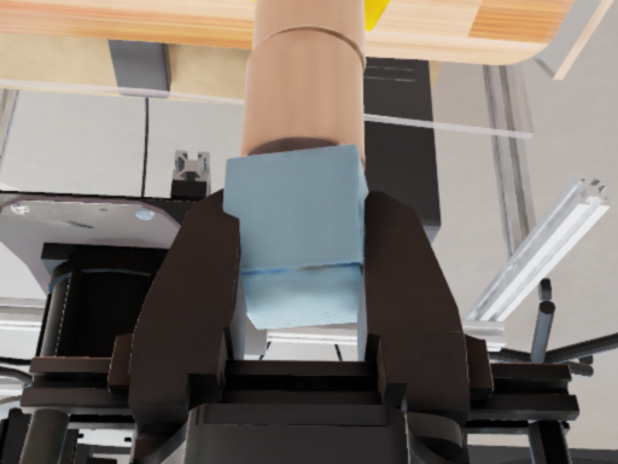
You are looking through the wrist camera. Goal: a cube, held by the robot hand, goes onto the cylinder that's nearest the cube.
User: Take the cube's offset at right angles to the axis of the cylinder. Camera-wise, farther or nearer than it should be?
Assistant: Farther
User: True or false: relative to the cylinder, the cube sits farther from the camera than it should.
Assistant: True
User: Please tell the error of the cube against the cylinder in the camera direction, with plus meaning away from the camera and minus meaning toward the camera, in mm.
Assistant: +0.8 mm
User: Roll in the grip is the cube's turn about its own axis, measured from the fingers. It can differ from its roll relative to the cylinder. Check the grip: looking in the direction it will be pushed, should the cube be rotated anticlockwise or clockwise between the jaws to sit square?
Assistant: It should be rotated clockwise between the jaws.
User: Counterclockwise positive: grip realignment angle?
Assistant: -11.6°
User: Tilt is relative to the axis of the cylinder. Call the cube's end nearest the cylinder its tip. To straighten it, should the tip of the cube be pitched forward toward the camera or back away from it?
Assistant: The tip should be pitched forward toward the camera.
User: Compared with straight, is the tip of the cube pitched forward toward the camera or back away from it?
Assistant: The tip is pitched back away from the camera.
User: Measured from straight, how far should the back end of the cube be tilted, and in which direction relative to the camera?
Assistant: 1.5°, away from the camera
